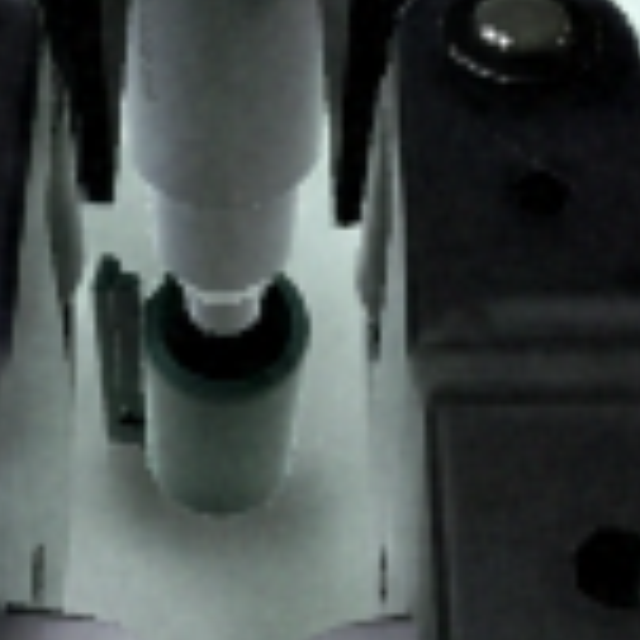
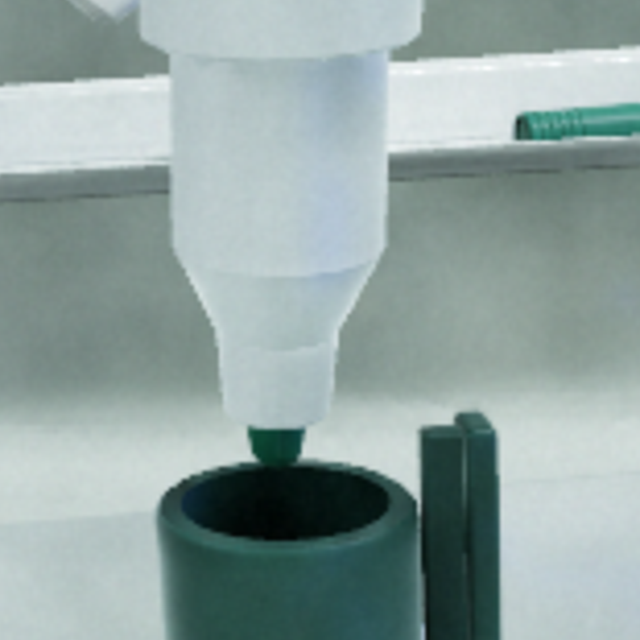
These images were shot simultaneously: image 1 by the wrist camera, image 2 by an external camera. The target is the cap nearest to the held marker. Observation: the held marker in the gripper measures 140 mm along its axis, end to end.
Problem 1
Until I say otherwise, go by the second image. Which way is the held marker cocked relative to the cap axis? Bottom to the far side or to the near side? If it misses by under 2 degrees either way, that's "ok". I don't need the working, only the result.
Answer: Far side
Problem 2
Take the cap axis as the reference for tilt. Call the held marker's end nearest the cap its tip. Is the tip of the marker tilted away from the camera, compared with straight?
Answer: Yes
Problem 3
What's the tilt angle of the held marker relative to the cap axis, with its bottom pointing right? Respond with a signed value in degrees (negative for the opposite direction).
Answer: -1.9
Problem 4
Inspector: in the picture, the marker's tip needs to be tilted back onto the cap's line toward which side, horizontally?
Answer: Right
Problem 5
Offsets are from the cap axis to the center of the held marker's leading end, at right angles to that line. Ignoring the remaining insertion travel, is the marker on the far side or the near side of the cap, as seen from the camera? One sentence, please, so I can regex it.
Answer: It is on the far side.
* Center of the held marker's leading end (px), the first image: [223, 329]
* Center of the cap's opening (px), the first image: [225, 322]
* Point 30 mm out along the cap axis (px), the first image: [227, 154]
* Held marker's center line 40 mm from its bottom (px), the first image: [224, 53]
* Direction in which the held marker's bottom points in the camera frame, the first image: [0.04, 0.74, 0.67]
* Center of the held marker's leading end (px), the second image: [276, 464]
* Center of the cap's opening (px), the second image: [284, 502]
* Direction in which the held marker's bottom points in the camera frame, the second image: [0.05, 0.95, 0.30]
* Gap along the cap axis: 2.0 mm
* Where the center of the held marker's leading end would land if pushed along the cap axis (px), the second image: [277, 492]
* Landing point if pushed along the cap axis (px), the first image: [223, 339]
